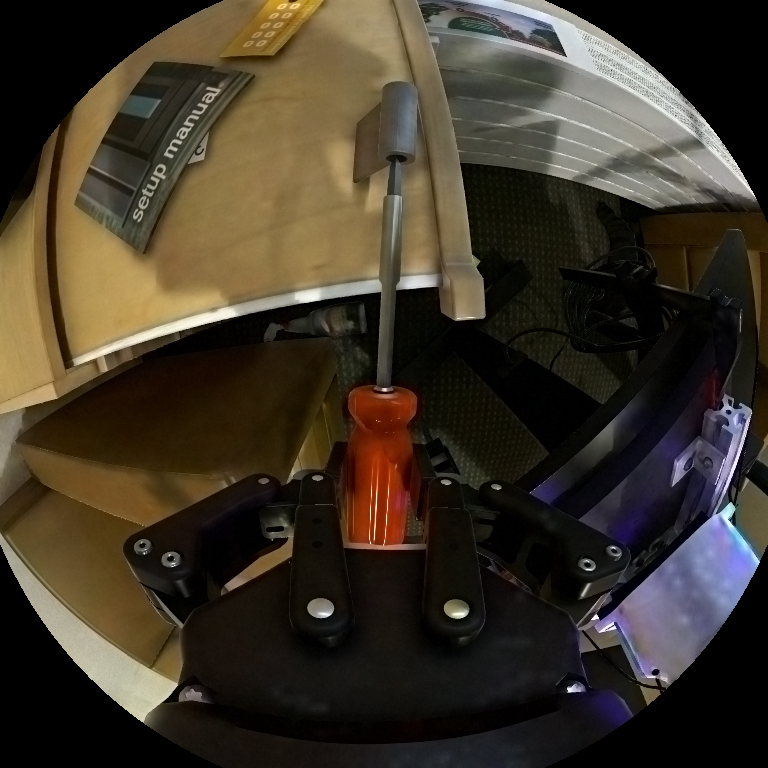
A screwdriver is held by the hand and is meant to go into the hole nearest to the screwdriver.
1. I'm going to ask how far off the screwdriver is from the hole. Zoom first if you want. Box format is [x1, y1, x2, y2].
[350, 120, 450, 220]
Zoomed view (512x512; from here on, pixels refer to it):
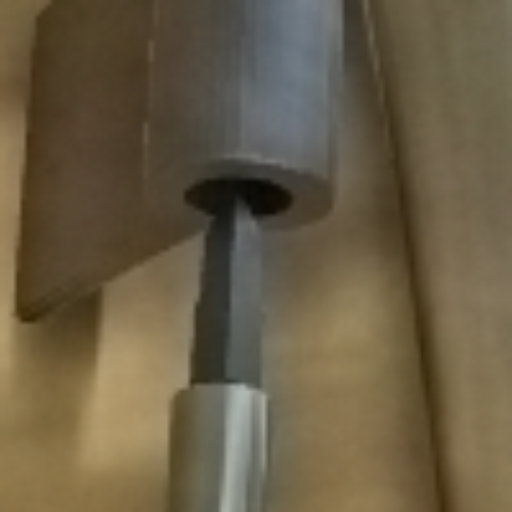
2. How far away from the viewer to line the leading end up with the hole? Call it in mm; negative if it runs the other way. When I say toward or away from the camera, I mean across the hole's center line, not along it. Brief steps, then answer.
Leading end at (234, 201), hole at (239, 198)
Gap along the axis ≈ 1.8 mm
Pushed straight in, it lands at (235, 184)
Its miss has a component of 13.6 px toward the viewer
Scale that way ≈ 4.27 px/mm
Offset = 13.6 / 4.27 = 3.2 mm
Final answer: 3.2
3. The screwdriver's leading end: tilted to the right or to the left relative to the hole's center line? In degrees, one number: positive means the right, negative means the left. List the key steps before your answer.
Leading end at (234, 201)
30 mm back along its center line: (218, 490)
If it were straight, that would be at (220, 505)
The difference has a component of 2.4 px to the left
At about 11.9 px/mm, that's 2.4 / 11.9 = 0.2 mm
Its tail end leans asin(0.2 / 30) = 0° that way
Final answer: 0
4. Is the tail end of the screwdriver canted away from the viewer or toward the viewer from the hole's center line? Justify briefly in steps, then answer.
If it were straight, the screwdriver would be seen about 66° from end-on
It's seen about 57° from end-on
Its tail end leans 66 - 57 = 9° toward the viewer, so its leading end points away from the viewer
Final answer: Toward
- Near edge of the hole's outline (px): (240, 176)
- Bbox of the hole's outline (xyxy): [184, 176, 294, 218]
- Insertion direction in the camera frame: [0.04, -0.94, -0.35]
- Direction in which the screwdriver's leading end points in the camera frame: [0.05, -0.98, -0.21]
